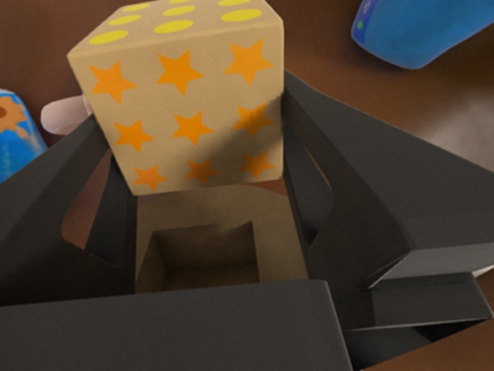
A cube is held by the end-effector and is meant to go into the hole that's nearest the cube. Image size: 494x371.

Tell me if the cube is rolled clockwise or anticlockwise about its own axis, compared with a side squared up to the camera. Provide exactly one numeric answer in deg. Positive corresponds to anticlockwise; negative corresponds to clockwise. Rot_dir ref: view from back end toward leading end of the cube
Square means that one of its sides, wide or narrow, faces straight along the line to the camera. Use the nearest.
-7

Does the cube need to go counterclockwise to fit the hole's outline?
No

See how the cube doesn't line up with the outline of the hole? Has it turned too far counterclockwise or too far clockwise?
counterclockwise

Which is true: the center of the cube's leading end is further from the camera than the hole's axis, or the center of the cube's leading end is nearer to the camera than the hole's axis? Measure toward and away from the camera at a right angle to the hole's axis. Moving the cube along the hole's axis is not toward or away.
Further

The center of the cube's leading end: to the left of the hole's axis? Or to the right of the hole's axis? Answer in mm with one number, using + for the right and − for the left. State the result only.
18

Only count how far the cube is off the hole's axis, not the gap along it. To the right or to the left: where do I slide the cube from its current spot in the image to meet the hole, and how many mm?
To the left, 18 mm

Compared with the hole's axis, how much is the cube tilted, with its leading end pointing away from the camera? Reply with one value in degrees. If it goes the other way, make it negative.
13
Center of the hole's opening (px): (196, 270)
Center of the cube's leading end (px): (205, 141)
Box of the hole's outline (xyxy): [115, 220, 266, 343]
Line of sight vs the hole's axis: 41°
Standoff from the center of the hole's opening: 54 mm
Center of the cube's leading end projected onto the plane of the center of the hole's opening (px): (226, 235)
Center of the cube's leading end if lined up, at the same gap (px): (165, 169)
